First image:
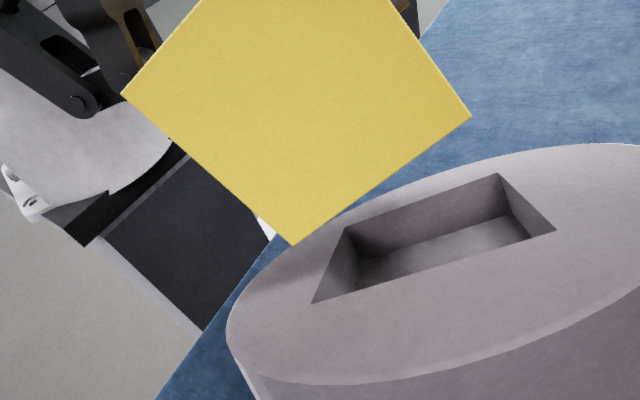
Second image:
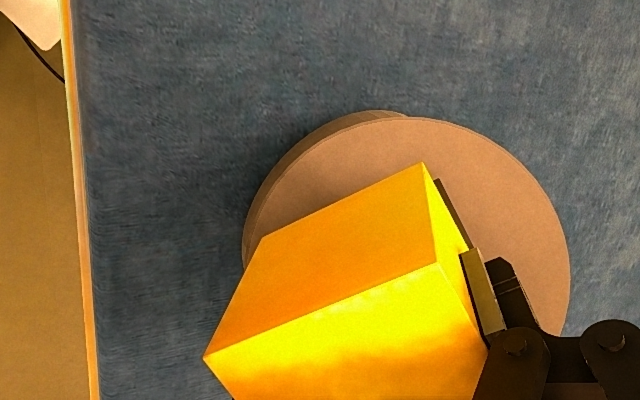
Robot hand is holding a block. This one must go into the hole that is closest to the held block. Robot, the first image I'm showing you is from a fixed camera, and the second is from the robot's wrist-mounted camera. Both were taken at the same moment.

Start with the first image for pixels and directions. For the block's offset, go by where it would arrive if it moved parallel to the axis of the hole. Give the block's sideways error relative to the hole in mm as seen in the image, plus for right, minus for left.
-6 mm
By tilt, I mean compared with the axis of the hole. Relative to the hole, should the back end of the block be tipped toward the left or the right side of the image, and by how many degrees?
Toward the right side, 17 degrees
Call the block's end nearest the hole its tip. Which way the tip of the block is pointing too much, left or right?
It points too much to the right.
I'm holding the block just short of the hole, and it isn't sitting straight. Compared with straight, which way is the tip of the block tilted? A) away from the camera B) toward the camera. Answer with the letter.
A
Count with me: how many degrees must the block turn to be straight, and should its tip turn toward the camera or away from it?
17 degrees, toward the camera.
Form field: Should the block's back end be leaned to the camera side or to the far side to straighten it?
The back end should be leaned 17° to the far side.
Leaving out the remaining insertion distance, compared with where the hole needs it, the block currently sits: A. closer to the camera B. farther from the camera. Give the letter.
B
